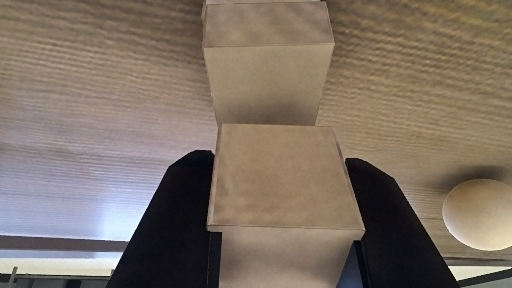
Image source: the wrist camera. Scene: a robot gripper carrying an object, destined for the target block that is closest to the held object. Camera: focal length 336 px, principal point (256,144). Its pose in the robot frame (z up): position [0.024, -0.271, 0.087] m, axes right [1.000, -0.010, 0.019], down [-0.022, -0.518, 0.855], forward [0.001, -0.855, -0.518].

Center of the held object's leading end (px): (273,163)
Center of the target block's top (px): (266,123)
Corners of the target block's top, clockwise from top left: (200,45), (336,42), (304,168), (225,170)
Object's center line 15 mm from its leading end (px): (275,207)
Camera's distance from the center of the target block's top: 9.9 cm
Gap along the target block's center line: 12.2 mm
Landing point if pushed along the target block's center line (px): (271,127)
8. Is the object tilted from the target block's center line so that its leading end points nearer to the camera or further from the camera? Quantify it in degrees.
Further, 15 deg
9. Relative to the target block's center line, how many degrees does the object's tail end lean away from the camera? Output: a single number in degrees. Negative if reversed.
-15
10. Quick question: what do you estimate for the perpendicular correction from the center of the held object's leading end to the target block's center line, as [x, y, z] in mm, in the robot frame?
[-1.6, 2.3, 0.0]
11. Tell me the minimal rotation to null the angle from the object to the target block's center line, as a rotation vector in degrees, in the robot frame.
[15, 1, 0]
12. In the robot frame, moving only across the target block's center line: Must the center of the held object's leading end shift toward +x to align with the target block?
No
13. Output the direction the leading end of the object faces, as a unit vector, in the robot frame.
[0.02, -0.26, -0.96]
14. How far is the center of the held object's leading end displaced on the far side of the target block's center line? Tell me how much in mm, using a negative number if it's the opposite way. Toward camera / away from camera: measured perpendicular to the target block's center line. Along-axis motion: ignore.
+2.4
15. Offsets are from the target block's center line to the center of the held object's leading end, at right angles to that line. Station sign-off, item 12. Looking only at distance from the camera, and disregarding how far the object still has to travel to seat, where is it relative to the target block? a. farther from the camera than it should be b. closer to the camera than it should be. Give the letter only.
a
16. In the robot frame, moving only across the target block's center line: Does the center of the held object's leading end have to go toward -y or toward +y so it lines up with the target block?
+y
